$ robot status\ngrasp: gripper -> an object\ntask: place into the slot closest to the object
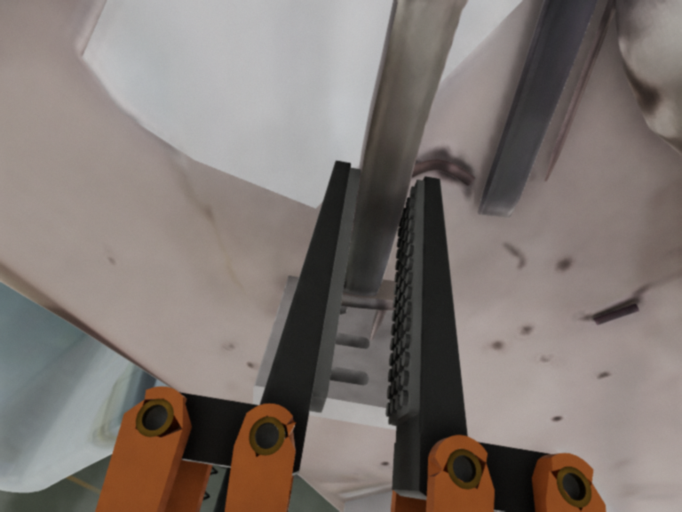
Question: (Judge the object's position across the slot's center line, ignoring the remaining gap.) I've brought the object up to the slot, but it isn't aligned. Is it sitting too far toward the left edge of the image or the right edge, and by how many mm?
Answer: The right edge, 2.8 mm

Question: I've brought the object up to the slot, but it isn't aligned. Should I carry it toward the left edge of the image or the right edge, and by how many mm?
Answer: The left edge, 2.8 mm

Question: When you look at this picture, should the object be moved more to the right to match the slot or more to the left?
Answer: left

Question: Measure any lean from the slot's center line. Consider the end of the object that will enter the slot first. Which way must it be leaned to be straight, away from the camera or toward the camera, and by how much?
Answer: Toward the camera, 6°

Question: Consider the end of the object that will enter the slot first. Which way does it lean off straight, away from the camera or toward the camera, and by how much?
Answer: Away from the camera, 6°

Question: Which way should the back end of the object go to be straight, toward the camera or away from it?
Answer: Away from the camera, by 6°.
